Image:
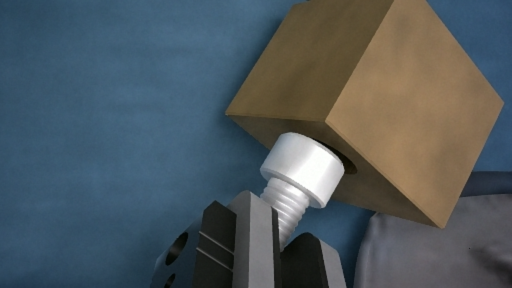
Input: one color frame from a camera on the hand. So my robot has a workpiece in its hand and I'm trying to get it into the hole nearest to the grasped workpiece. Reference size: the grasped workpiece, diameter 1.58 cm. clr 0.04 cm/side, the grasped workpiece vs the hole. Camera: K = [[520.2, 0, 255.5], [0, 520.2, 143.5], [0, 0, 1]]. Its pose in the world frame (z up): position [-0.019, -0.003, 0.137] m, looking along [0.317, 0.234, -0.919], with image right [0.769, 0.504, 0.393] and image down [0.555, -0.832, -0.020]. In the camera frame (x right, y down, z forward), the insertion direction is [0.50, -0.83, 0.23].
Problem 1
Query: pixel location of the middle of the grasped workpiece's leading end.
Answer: (313, 150)
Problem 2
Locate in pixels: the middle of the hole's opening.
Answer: (324, 155)
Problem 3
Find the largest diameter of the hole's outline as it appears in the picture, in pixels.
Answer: 72 px
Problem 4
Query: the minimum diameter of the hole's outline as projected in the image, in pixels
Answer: 20 px
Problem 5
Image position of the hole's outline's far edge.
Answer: (319, 163)
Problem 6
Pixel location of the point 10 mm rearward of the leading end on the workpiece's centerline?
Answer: (290, 189)
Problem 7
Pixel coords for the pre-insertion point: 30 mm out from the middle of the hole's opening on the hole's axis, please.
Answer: (260, 269)
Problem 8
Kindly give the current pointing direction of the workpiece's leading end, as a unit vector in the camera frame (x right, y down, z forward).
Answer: [0.51, -0.83, 0.23]
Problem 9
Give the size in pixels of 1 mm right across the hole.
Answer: 4.3
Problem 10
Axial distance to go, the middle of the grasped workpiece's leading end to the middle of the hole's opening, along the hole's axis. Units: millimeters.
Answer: 2.9 mm
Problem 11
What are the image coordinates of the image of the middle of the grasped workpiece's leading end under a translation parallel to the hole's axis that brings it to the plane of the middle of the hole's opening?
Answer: (320, 139)
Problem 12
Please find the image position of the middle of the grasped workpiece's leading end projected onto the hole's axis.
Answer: (318, 165)
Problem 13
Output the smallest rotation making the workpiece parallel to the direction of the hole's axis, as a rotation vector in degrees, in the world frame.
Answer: [-1, 0, 0]
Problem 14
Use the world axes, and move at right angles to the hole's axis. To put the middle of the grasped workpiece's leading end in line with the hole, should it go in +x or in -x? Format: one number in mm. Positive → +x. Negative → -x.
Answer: +6.3
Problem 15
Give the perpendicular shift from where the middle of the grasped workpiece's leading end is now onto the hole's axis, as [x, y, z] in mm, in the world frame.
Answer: [6.3, 0.0, -6.8]
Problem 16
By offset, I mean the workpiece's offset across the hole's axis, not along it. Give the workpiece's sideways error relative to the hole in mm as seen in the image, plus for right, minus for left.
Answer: -2.7 mm
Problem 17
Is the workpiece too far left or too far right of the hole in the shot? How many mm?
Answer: Left, 2.7 mm
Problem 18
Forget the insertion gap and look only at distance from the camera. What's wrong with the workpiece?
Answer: Too close to the camera.
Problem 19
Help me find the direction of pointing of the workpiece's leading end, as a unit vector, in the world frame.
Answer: [0.01, 1.00, 0.01]
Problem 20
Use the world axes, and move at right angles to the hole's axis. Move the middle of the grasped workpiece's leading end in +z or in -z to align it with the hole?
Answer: -z
